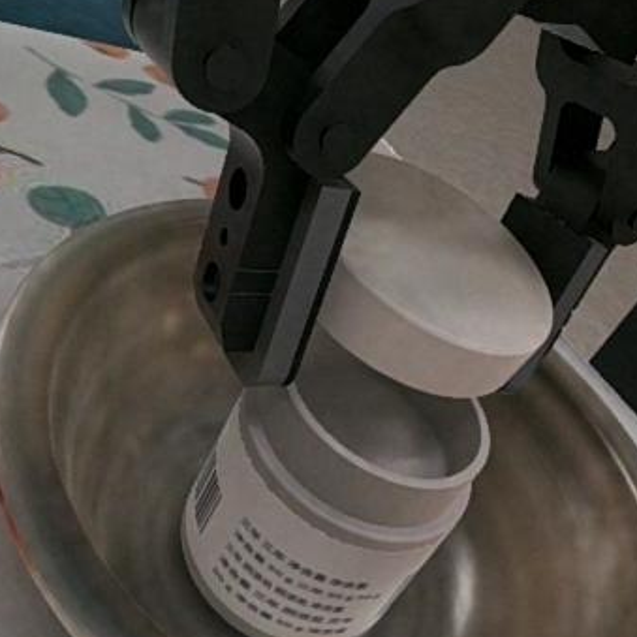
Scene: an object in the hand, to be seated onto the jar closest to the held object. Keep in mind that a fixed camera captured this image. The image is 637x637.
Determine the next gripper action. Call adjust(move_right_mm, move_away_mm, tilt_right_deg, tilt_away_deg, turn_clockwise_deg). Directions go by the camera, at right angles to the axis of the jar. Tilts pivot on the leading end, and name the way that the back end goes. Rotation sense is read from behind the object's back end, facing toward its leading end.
adjust(8.2, -9.2, -5, 3, 0)

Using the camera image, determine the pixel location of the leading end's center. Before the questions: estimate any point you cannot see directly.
(402, 288)

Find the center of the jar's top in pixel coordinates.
(389, 392)

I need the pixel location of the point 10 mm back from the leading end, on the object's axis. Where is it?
(431, 250)

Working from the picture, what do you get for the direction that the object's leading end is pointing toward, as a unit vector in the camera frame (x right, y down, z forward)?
[-0.50, 0.69, 0.52]

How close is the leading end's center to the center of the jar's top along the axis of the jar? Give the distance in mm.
15 mm

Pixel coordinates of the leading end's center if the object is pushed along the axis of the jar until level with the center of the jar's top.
(368, 345)

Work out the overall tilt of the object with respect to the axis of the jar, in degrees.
6
